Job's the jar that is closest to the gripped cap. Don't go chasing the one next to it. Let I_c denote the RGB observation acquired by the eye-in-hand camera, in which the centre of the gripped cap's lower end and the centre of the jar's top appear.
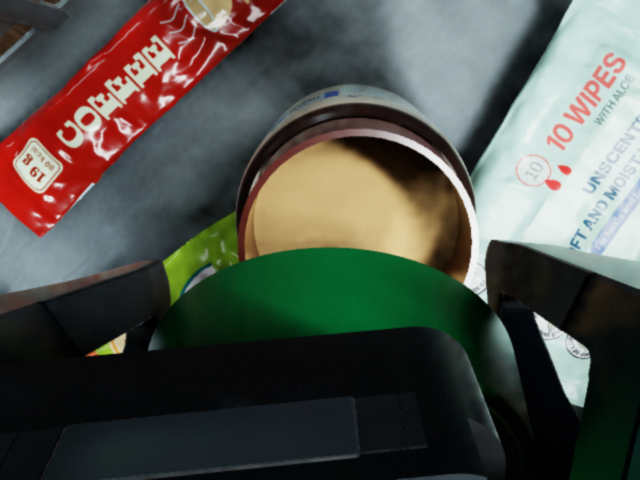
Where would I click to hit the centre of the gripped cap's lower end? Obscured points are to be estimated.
(330, 384)

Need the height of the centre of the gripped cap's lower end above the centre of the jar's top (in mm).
46 mm

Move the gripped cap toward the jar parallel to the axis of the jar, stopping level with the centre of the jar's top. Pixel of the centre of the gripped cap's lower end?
(332, 290)

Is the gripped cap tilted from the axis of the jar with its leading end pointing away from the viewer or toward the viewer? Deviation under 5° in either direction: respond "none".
toward

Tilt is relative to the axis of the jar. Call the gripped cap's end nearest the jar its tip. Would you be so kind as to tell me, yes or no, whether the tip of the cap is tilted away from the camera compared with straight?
No

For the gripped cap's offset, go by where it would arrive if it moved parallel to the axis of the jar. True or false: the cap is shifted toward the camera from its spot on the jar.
False

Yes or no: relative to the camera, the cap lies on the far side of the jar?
Yes
